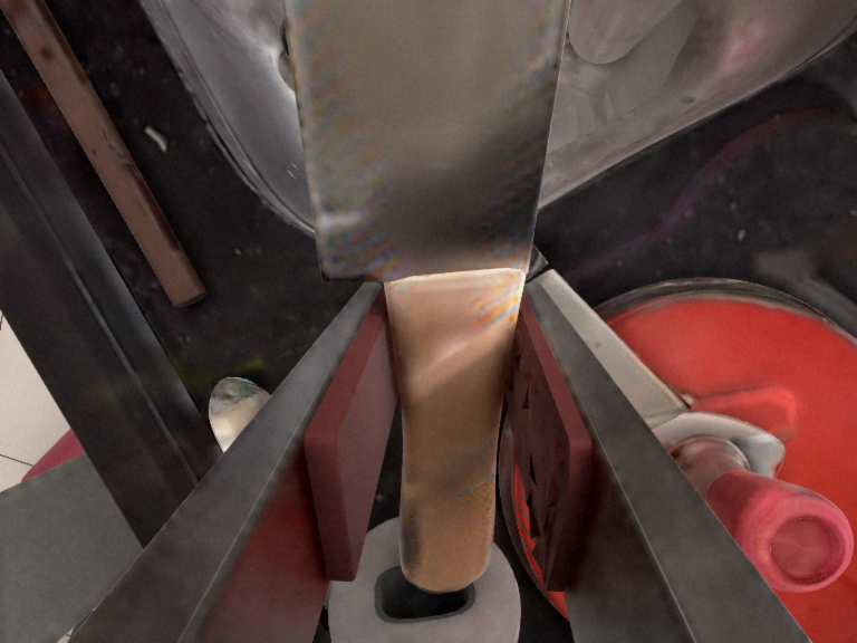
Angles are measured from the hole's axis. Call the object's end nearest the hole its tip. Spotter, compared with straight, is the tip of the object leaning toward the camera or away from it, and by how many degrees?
Away from the camera, 14°
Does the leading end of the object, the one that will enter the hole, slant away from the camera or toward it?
away
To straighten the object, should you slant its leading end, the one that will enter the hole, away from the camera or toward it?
toward
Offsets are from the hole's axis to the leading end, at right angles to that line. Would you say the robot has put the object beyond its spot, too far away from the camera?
Yes
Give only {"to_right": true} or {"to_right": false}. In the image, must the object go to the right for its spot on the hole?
{"to_right": false}
